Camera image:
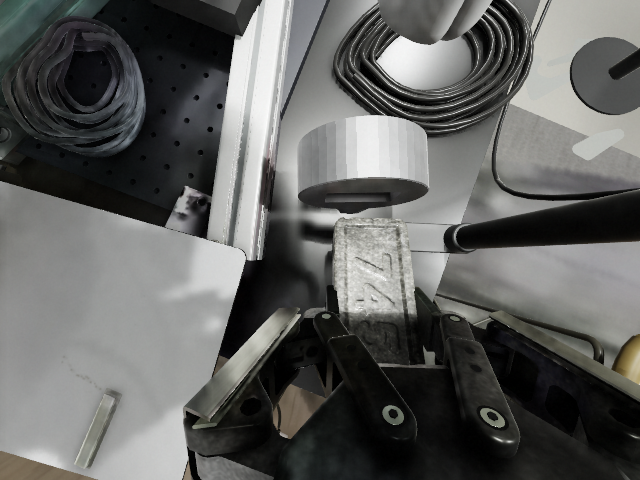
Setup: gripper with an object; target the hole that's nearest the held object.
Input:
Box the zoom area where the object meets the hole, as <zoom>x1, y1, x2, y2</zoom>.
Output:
<zoom>260, 90, 510, 340</zoom>
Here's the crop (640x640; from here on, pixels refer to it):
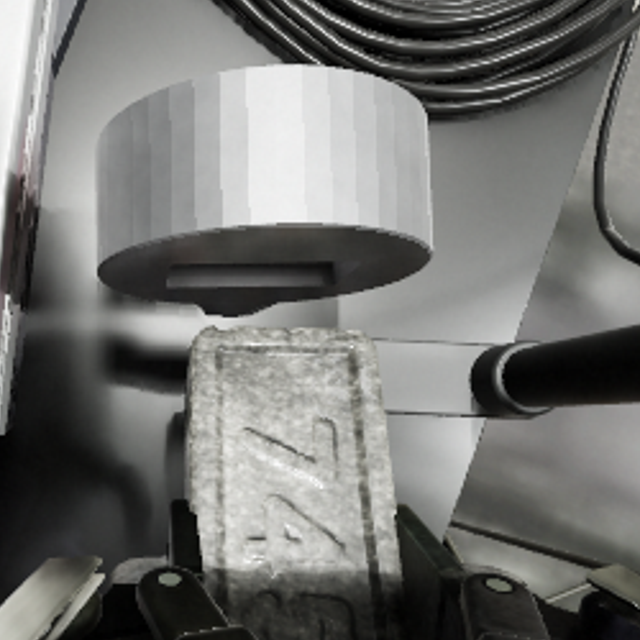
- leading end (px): [273, 345]
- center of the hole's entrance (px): [258, 275]
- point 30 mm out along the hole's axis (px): [260, 379]
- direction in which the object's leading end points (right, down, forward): [0.02, -0.91, 0.42]
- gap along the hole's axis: 20 mm
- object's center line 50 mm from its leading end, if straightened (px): [278, 518]
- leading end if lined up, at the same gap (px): [259, 343]
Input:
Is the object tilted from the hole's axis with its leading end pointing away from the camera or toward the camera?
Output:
away
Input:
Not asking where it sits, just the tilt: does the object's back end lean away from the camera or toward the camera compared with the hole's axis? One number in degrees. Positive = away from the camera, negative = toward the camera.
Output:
-21.5
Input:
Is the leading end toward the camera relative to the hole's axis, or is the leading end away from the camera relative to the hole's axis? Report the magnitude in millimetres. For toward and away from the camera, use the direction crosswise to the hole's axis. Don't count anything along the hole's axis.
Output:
Can't tell exactly from this view: somewhere between 4 mm toward and 9 mm away. I'd look again from closer, or from another side.
